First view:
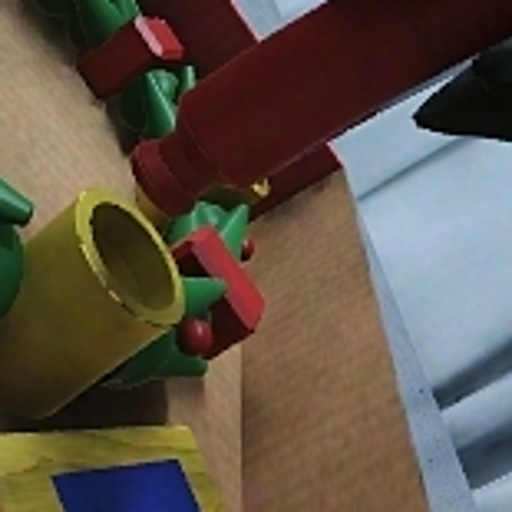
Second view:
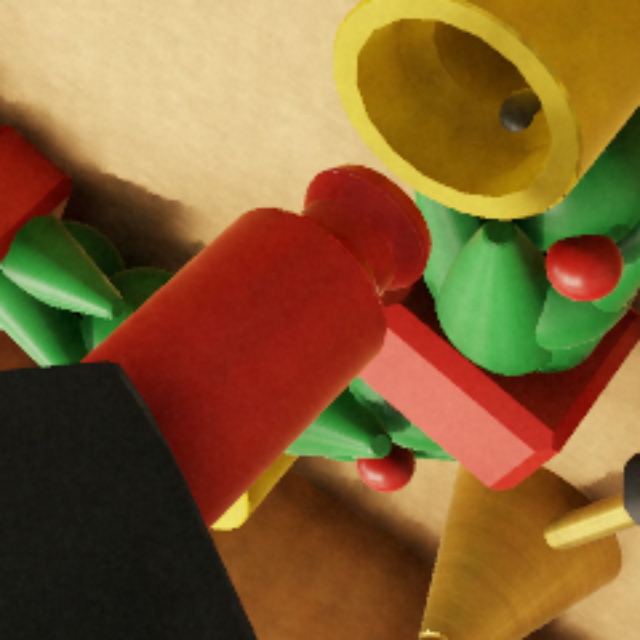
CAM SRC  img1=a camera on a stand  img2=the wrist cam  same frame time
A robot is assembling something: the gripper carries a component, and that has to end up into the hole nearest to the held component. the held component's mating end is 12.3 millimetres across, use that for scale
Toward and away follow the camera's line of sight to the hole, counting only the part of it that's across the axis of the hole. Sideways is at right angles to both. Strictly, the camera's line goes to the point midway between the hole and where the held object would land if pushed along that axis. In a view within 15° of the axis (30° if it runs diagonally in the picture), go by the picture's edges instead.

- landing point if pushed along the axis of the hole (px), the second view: (431, 155)
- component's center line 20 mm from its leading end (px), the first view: (277, 99)
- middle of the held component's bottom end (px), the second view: (378, 215)
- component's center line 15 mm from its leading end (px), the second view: (269, 321)
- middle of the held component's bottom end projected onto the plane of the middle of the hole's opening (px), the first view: (106, 223)
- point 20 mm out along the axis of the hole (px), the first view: (247, 177)
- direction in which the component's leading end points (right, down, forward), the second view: [0.69, -0.55, 0.47]
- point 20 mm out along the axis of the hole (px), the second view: (321, 252)
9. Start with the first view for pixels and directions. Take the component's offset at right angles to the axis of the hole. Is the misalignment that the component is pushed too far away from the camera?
No
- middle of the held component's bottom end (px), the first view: (154, 186)
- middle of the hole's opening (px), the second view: (449, 109)
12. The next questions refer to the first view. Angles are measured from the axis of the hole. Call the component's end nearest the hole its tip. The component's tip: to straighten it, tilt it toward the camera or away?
Away, by 3°.
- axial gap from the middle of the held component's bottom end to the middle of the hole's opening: 8.9 mm
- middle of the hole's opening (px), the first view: (134, 255)
